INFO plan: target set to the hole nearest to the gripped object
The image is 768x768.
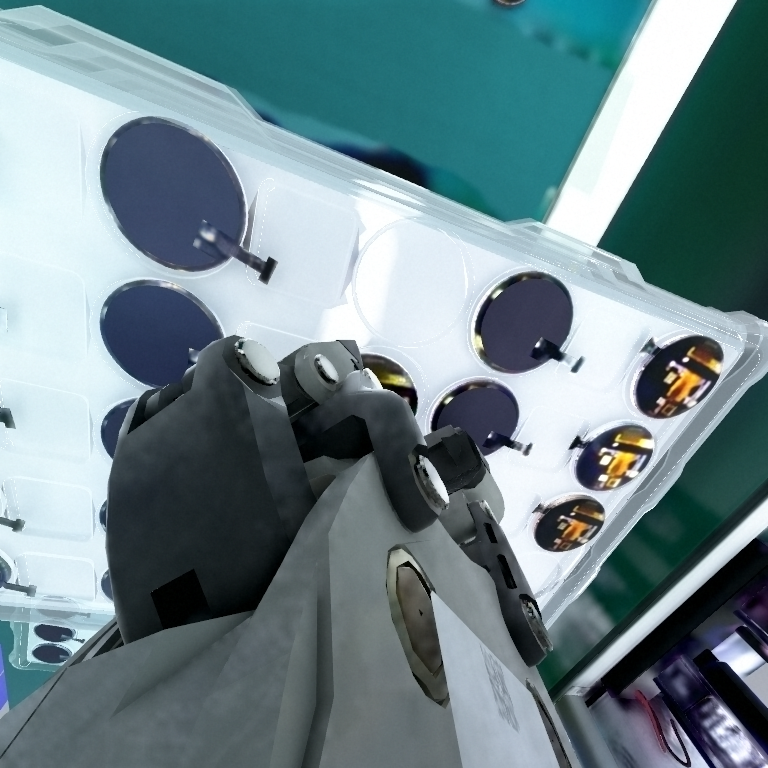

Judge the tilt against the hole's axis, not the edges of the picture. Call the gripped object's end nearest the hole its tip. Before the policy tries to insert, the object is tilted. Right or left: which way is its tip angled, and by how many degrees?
Right, 5 degrees
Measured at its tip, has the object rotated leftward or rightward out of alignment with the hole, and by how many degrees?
Rightward, 5°
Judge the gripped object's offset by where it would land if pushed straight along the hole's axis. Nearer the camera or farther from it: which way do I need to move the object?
Farther from it.
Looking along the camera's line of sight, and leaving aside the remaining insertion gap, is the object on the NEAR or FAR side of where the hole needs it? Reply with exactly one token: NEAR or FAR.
NEAR
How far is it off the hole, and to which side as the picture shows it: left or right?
4.7 mm to the left
